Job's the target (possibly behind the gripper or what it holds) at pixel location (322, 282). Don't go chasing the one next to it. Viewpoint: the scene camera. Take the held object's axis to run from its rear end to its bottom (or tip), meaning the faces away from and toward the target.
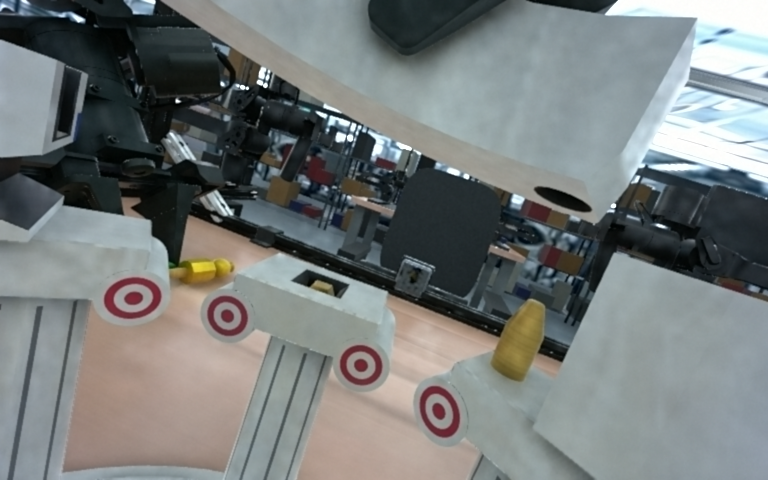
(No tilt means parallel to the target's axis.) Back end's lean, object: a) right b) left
a

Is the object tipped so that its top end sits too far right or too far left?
right

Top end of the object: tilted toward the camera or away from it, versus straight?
Away

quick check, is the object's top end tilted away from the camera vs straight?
yes

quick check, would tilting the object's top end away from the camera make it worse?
yes

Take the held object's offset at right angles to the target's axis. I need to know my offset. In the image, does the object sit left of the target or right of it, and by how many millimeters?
Left of it, 1.9 mm
